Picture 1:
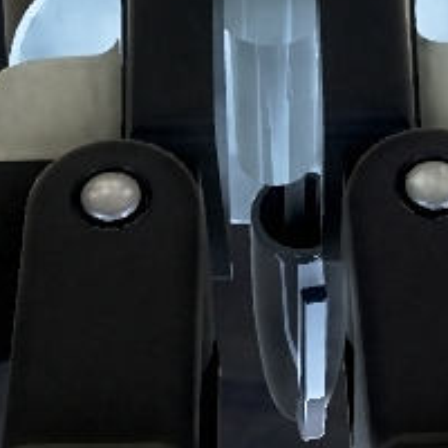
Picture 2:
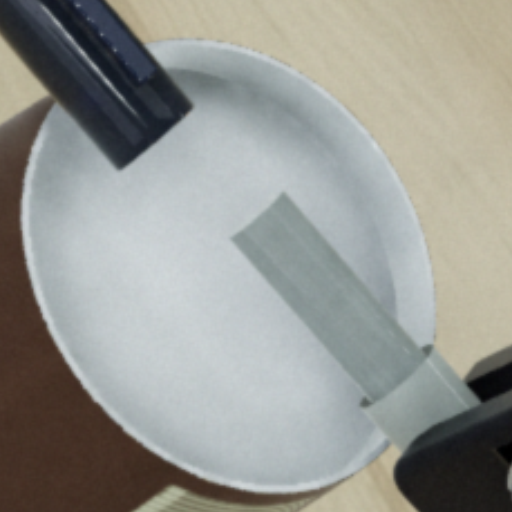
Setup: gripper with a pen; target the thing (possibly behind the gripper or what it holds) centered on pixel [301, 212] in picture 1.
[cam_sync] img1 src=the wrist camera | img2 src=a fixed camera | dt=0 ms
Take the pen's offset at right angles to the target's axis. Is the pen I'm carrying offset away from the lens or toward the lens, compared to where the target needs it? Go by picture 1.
It's offset toward the lens.
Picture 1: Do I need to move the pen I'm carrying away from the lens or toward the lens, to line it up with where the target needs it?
I need to move it away from the lens.
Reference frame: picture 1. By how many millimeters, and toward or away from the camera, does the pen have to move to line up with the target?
1.6 mm away from the camera.
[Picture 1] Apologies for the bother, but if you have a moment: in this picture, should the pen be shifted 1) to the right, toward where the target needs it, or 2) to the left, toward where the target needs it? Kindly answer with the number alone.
1
